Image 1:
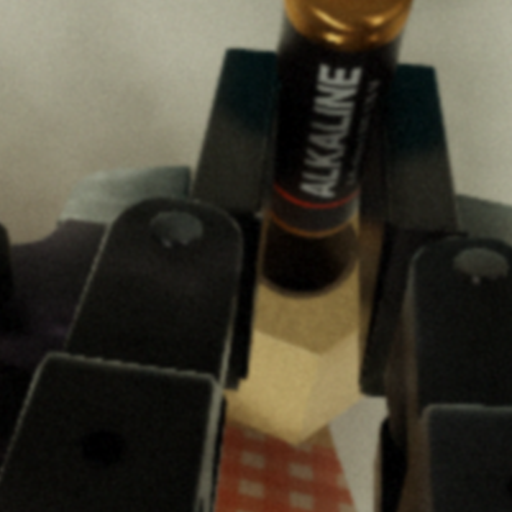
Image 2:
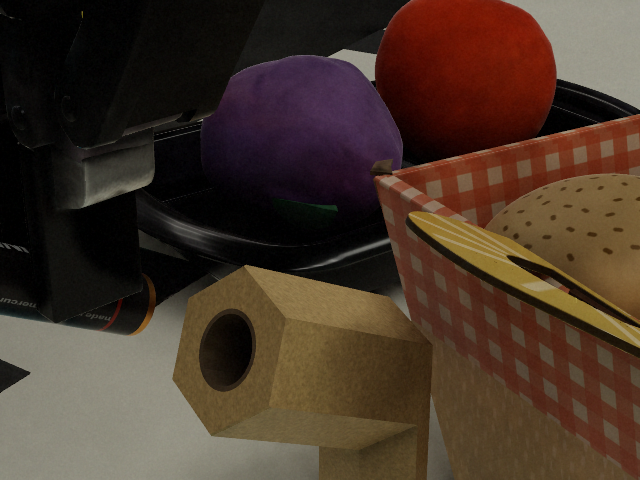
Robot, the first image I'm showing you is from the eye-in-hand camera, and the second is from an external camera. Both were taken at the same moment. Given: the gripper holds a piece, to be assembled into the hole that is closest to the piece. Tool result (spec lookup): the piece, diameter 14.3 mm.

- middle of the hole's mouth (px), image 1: [301, 246]
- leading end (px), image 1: [311, 195]
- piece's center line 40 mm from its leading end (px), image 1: [342, 22]
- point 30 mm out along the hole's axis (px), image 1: [316, 155]
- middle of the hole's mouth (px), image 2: [226, 349]
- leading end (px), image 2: [137, 304]
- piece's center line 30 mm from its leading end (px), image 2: [21, 282]
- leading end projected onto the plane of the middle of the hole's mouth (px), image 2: [237, 322]
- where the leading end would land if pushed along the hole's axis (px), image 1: [296, 282]

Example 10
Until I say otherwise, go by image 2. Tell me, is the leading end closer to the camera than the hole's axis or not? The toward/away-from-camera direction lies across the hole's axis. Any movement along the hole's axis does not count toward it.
yes

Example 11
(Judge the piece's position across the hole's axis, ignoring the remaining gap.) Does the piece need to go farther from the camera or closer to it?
Farther from the camera, by 2 mm.

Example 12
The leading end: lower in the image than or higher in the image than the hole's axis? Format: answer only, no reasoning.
higher

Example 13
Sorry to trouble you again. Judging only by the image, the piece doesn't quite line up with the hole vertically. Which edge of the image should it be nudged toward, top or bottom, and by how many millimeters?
Bottom, 7 mm
